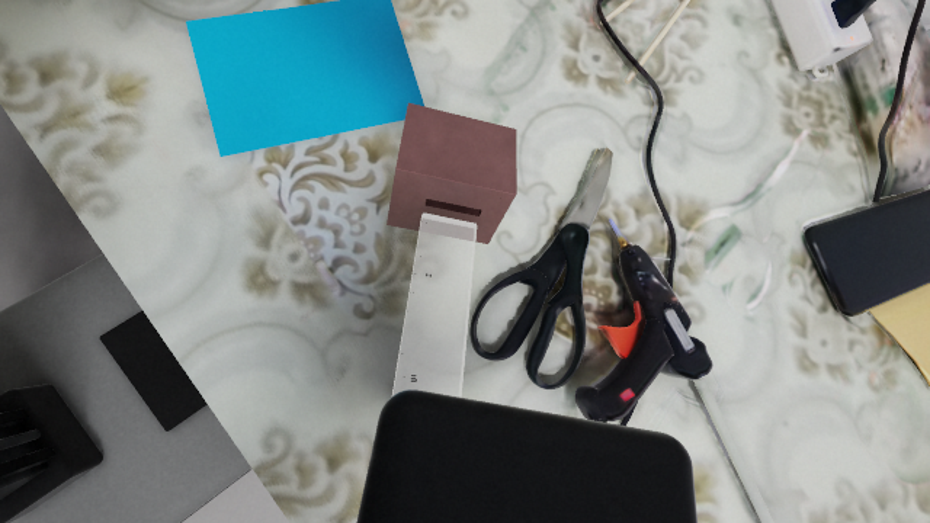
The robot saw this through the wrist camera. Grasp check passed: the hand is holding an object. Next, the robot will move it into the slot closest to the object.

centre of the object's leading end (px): [449, 220]
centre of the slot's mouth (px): [453, 207]
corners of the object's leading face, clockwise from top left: [422, 212], [477, 223], [475, 228], [421, 217]
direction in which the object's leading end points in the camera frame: [0.09, -0.88, 0.46]
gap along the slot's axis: 8.2 mm
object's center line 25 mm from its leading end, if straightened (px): [445, 259]
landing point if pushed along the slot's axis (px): [450, 208]
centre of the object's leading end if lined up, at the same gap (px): [452, 219]
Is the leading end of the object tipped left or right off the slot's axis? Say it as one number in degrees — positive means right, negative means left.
1
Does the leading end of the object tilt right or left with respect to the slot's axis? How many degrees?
1° right
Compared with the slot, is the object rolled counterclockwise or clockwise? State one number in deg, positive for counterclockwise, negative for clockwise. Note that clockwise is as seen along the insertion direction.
1
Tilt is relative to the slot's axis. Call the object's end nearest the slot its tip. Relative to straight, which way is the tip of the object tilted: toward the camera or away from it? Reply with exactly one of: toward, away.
toward
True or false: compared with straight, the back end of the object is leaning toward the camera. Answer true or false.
false
